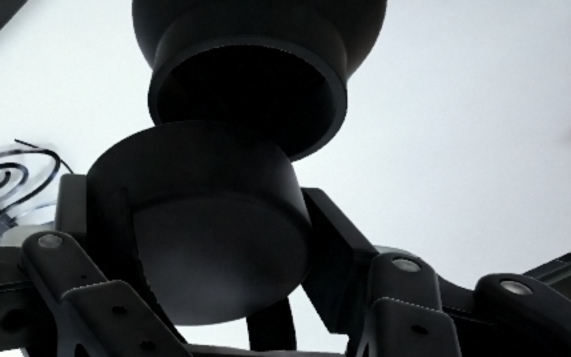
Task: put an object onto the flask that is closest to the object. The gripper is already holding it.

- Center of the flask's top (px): (242, 110)
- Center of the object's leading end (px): (185, 199)
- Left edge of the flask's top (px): (146, 101)
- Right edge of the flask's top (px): (346, 120)
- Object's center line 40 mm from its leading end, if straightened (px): (164, 333)
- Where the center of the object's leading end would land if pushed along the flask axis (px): (193, 148)
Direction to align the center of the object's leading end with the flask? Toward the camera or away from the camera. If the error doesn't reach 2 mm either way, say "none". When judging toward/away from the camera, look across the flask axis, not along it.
Toward
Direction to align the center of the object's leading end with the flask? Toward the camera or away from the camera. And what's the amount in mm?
Toward, 18 mm
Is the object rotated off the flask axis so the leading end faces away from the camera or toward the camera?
Away
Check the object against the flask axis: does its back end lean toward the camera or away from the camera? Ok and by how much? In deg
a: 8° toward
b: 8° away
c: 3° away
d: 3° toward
a
